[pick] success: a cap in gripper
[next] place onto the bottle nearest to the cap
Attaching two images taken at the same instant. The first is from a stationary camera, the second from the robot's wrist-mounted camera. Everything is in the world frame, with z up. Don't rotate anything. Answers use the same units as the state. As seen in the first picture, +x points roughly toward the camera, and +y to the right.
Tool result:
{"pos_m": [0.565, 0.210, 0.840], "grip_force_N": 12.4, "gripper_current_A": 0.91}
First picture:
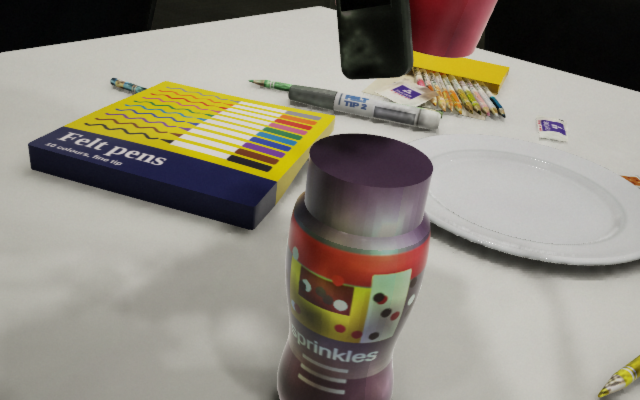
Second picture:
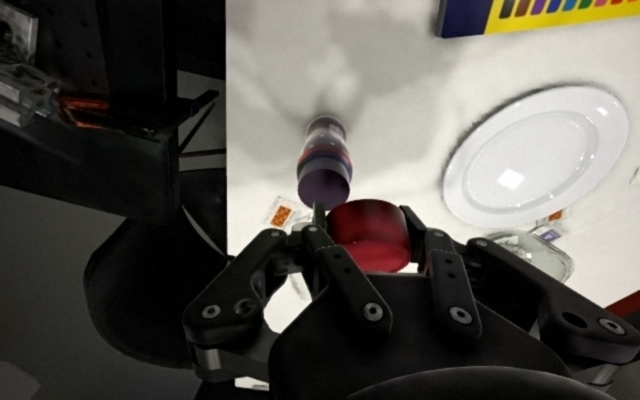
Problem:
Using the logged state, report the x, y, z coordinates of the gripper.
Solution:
[0.565, 0.210, 0.840]
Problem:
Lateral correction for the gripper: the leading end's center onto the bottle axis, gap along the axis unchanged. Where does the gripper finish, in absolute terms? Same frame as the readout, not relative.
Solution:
[0.591, 0.205, 0.840]
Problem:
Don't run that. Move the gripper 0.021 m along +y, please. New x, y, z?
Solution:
[0.565, 0.231, 0.840]
